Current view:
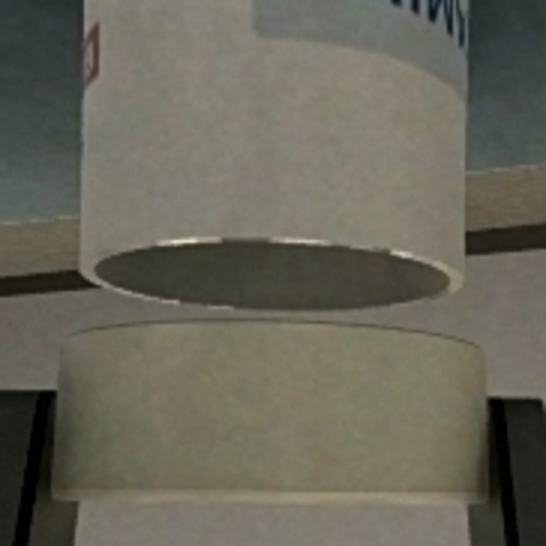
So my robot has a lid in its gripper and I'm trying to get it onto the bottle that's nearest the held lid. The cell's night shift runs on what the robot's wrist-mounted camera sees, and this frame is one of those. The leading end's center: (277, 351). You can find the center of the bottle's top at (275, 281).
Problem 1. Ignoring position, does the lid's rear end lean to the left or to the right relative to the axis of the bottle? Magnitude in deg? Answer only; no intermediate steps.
0°

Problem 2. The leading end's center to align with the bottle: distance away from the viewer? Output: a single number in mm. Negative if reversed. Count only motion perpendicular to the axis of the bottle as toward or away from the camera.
0.2
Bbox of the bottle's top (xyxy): [79, 237, 463, 311]
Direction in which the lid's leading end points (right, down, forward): [0.01, -1.00, 0.06]
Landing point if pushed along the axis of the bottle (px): (278, 281)
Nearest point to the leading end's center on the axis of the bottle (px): (274, 351)
